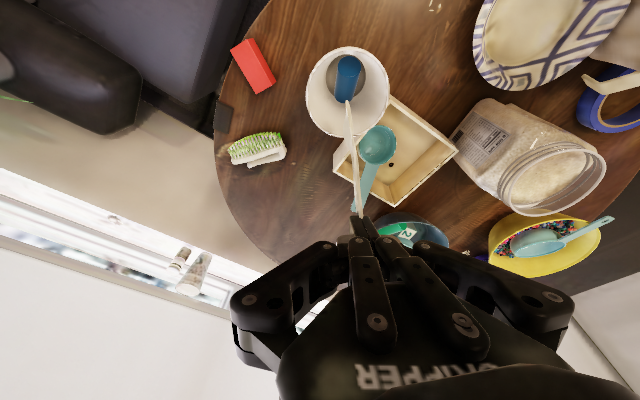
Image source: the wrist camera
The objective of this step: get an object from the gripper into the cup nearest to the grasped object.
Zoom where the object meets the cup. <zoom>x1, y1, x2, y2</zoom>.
<zoom>260, 0, 470, 210</zoom>
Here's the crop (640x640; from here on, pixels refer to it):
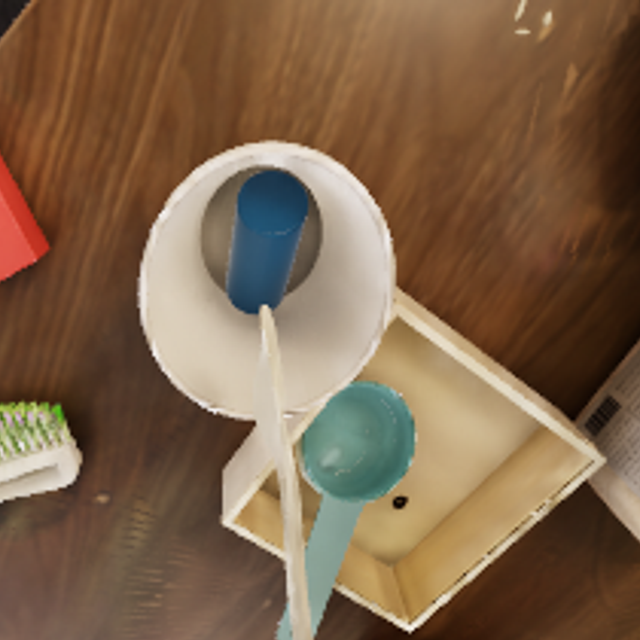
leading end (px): [266, 326]
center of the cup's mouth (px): [263, 298]
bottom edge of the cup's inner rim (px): [255, 414]
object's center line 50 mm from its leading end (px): [281, 441]
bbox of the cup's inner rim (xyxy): [146, 154, 387, 414]
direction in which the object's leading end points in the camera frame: [-0.02, -0.87, 0.49]
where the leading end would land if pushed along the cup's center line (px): [265, 310]
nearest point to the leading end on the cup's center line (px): [264, 314]

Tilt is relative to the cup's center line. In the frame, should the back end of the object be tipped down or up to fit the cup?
up

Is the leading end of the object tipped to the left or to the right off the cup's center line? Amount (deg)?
left, 5°

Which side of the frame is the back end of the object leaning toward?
Right
